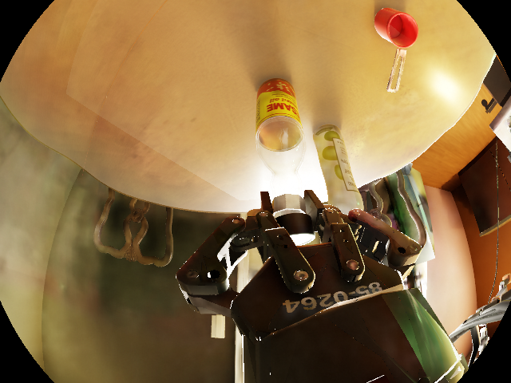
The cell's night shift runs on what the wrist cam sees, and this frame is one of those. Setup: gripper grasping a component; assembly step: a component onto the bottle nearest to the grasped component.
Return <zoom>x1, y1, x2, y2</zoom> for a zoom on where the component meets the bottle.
<zoom>250, 170, 350, 270</zoom>
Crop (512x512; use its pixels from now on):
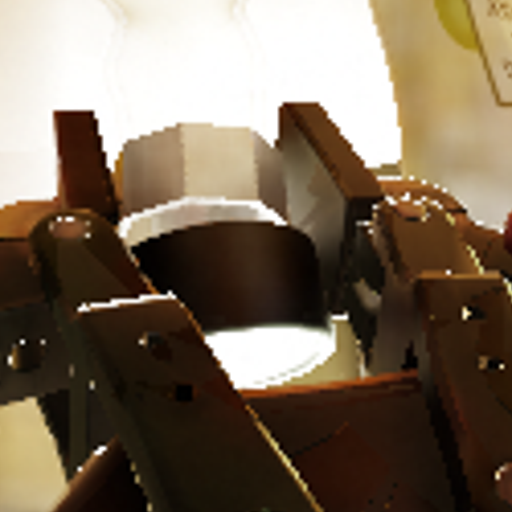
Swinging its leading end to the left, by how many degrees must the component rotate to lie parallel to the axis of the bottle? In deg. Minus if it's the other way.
-5
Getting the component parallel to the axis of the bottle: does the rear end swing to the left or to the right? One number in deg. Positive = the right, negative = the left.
-5
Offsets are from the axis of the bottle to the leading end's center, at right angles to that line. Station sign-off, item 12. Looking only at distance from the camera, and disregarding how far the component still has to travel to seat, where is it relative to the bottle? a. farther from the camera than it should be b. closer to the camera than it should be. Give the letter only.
b
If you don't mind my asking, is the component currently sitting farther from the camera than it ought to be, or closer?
closer
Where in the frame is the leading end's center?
x=206, y=266
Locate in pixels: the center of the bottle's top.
x=200, y=236
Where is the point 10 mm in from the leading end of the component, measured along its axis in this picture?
x=216, y=325
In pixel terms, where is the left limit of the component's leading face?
x=96, y=283
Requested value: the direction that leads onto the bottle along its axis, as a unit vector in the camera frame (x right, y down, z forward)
[0.02, -0.86, 0.52]
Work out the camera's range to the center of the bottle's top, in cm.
16.6 cm
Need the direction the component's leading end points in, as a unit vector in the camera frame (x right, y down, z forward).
[-0.07, -0.84, 0.54]
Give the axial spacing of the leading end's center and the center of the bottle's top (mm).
7.9
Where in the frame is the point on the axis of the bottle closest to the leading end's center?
x=203, y=280
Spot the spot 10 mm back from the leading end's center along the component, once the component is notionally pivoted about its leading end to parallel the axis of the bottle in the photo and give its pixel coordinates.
x=210, y=326
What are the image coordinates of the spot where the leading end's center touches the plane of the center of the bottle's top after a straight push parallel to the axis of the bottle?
x=203, y=221
